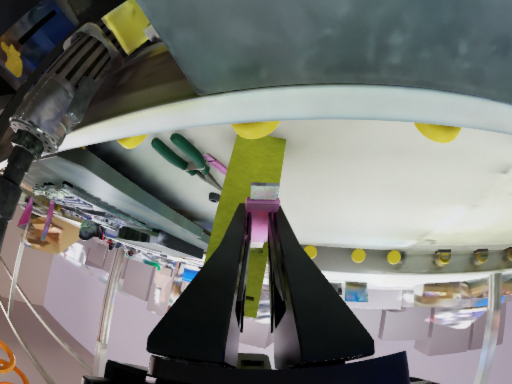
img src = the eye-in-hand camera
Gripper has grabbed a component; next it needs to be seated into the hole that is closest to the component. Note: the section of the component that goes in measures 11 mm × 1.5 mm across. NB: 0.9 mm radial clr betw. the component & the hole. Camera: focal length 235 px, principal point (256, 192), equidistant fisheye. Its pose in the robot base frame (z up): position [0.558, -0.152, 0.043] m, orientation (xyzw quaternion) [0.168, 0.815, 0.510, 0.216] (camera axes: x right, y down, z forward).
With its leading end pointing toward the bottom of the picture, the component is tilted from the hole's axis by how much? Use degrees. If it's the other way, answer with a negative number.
3
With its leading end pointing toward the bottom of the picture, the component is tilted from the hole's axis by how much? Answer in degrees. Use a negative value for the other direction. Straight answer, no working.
3
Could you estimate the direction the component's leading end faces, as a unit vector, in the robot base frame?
[0.52, 0.85, 0.05]
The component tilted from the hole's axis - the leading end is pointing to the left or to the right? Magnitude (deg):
1 deg right
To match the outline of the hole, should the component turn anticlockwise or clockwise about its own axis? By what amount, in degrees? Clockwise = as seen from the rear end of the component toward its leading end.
9 deg clockwise
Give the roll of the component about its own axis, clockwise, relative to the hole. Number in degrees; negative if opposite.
-9
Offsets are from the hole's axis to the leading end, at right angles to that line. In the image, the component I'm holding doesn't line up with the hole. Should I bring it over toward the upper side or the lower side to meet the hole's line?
lower
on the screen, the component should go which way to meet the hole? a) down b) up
a
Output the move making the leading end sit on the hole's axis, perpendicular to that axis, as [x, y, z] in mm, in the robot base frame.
[-0.2, 0.1, 2.0]
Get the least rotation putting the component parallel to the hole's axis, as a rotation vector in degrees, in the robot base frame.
[-3, 2, -1]
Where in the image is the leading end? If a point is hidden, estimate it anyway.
(255, 246)
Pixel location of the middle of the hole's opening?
(255, 249)
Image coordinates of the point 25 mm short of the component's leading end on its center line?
(256, 239)
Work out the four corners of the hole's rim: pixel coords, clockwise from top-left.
(247, 246), (263, 249), (262, 253), (247, 250)
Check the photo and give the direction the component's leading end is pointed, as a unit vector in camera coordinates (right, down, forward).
[-0.04, 0.44, 0.90]
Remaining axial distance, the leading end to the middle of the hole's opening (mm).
Unclear when looking along the axis: about 0 to 16 mm. A side view would help.
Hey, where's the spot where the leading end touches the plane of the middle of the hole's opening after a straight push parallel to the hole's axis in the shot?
(255, 247)
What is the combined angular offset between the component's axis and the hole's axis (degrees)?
3
